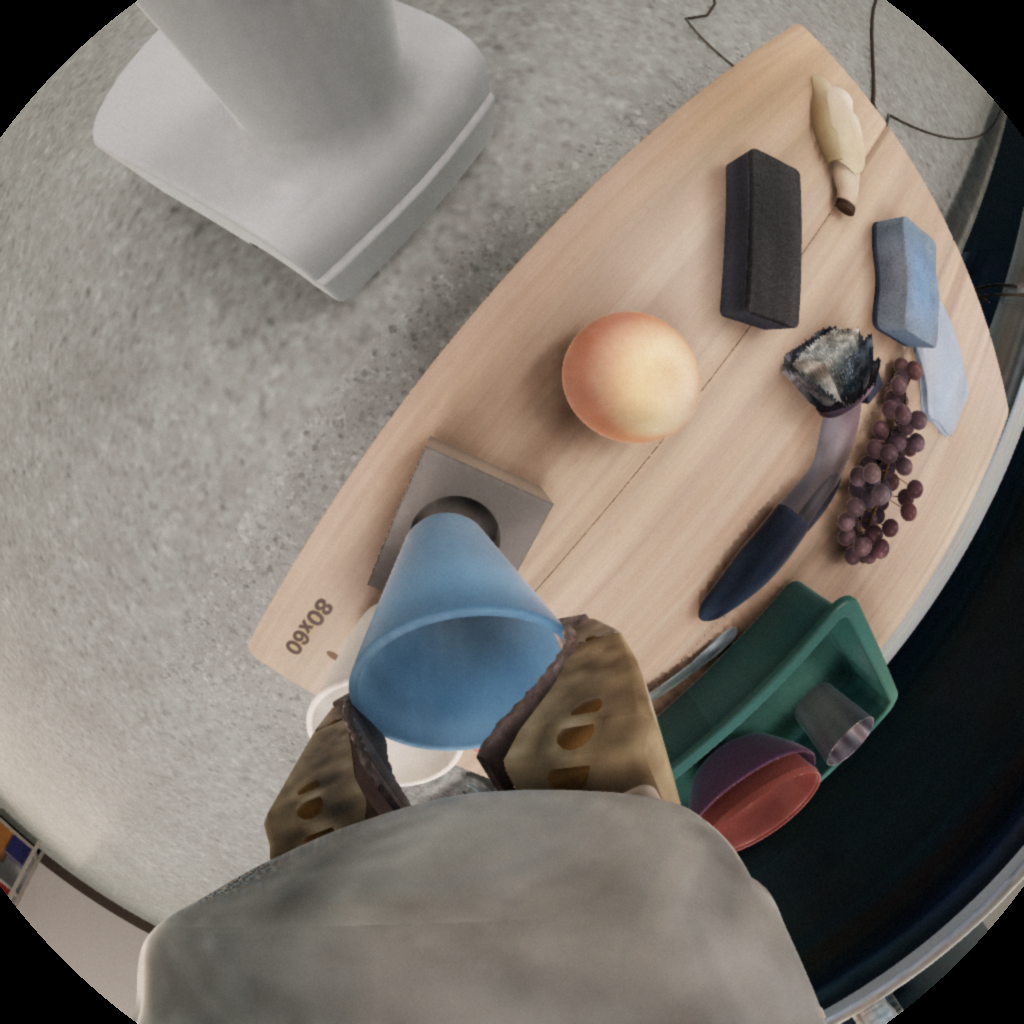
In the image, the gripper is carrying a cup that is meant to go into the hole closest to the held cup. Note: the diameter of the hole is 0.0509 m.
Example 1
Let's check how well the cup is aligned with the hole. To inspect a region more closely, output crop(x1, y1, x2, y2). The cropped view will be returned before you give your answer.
crop(270, 390, 610, 730)
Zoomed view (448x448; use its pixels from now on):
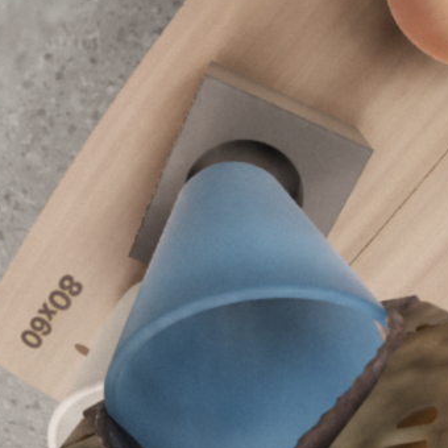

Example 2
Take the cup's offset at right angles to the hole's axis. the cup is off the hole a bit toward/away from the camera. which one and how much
toward, 3.7 mm

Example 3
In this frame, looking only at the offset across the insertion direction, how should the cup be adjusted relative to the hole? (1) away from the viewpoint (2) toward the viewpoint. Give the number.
1

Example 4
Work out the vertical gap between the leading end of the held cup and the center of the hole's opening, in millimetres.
18.5

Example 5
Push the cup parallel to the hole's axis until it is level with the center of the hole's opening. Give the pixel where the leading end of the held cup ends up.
(231, 189)

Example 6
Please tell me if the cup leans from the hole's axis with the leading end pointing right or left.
Left

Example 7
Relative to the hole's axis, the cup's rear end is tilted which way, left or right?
Right

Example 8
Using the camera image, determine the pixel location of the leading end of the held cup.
(230, 206)

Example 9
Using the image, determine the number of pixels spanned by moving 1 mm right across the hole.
2.4

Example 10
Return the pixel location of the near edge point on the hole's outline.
(244, 139)

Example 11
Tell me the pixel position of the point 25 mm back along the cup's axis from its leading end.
(237, 246)

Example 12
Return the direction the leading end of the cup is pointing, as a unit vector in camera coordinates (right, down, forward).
[-0.21, -0.51, 0.84]

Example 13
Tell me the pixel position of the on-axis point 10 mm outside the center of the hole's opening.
(243, 206)

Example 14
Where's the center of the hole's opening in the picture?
(243, 197)

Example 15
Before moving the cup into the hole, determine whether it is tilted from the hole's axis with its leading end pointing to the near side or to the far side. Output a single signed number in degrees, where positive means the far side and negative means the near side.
-13
